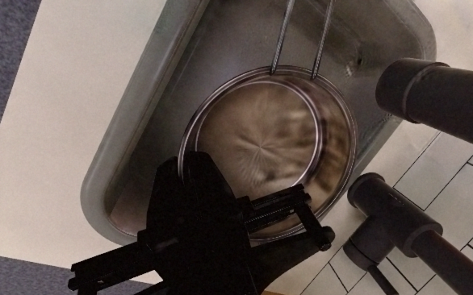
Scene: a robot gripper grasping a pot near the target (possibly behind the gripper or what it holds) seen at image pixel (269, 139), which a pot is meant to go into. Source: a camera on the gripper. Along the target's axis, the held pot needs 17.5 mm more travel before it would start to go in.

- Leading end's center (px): [259, 146]
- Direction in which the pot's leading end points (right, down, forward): [-0.31, -0.39, 0.87]
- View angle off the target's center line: 29°
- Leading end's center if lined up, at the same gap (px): [278, 149]
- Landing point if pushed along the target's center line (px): [252, 136]

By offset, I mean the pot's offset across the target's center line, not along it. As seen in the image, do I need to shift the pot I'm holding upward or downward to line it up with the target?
downward

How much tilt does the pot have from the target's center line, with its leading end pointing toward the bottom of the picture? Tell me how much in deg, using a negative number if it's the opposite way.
3

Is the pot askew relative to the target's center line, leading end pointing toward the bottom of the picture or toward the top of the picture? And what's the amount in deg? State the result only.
3° down

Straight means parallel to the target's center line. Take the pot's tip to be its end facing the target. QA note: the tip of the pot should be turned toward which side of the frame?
Right
